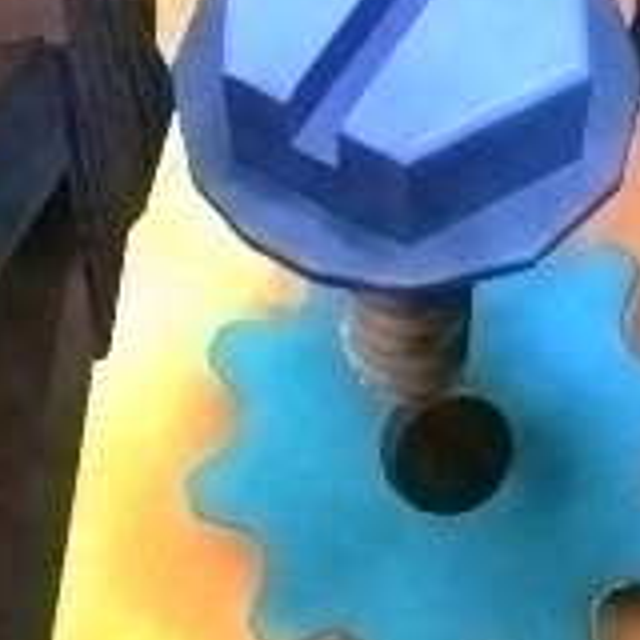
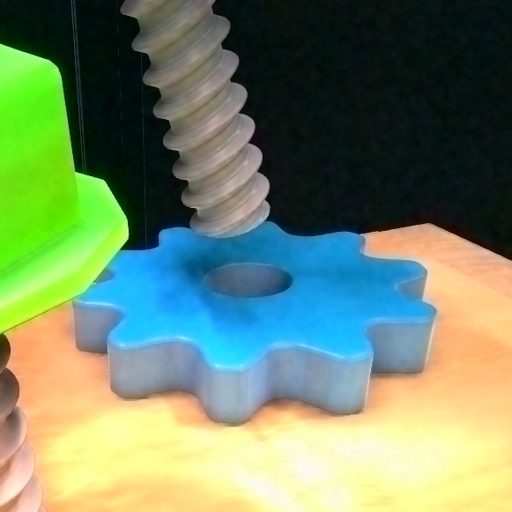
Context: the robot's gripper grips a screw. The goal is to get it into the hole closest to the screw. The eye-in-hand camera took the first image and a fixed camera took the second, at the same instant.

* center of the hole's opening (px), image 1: (446, 449)
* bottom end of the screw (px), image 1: (410, 356)
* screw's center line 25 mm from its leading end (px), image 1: (412, 231)
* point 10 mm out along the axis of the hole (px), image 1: (431, 438)
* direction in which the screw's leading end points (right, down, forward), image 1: [0.03, 0.55, 0.83]
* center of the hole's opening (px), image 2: (247, 279)
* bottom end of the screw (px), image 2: (230, 222)
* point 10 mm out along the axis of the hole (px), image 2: (250, 214)
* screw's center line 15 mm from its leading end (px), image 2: (200, 116)
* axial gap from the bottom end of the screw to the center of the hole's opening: 11 mm
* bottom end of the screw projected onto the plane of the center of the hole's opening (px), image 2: (228, 299)
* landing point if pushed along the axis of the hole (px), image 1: (428, 373)
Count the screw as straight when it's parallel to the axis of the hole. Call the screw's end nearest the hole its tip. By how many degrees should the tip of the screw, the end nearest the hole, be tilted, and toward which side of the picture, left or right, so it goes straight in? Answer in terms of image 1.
9° to the right
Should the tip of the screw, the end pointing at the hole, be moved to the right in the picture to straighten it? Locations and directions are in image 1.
Yes
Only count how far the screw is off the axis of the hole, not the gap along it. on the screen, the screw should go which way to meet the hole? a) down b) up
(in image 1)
a
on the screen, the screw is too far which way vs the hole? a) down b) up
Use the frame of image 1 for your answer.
b
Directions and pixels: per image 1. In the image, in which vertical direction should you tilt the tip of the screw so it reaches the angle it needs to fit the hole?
Up
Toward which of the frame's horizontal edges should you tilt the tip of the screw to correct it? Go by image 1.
Toward the top edge
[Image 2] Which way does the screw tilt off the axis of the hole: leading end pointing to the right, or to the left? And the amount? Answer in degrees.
16 deg right
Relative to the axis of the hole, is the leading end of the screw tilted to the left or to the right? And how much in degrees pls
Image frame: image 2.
16 deg right
